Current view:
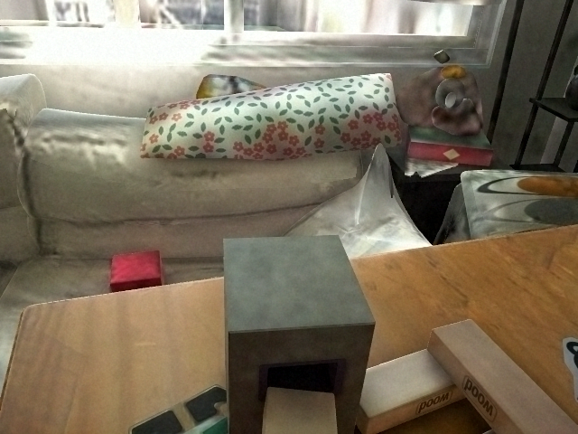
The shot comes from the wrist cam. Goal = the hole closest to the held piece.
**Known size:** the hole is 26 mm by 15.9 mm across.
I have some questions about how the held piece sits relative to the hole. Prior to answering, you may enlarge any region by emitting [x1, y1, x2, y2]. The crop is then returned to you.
[230, 284, 380, 434]
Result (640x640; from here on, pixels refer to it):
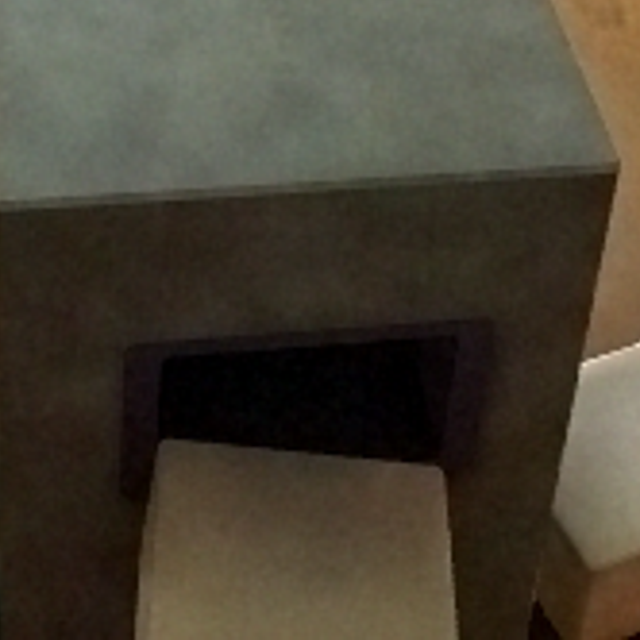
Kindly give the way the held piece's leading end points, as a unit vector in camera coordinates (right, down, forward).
[0.01, -0.52, 0.85]
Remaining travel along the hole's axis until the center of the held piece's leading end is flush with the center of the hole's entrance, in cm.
0.5 cm
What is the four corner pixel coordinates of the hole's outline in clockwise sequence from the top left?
x=161, y=357, x=459, y=335, x=440, y=459, x=155, y=483
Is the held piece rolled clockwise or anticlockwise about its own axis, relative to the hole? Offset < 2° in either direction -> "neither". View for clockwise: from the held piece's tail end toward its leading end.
Clockwise
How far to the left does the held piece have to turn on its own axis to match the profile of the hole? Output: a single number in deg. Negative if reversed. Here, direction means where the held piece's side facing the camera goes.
5
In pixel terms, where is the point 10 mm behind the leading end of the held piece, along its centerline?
x=291, y=605
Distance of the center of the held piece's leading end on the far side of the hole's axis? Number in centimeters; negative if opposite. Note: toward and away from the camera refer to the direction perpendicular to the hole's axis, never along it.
0.5
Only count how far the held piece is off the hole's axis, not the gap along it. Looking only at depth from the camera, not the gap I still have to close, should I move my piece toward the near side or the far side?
Toward the near side.
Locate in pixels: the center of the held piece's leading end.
x=290, y=502
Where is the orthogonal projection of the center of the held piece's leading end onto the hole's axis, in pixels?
x=315, y=457
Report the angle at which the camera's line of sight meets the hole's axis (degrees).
51°
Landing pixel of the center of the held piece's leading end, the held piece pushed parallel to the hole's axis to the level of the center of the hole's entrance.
x=281, y=454
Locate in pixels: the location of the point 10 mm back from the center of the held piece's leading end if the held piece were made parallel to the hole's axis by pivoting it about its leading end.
x=310, y=603
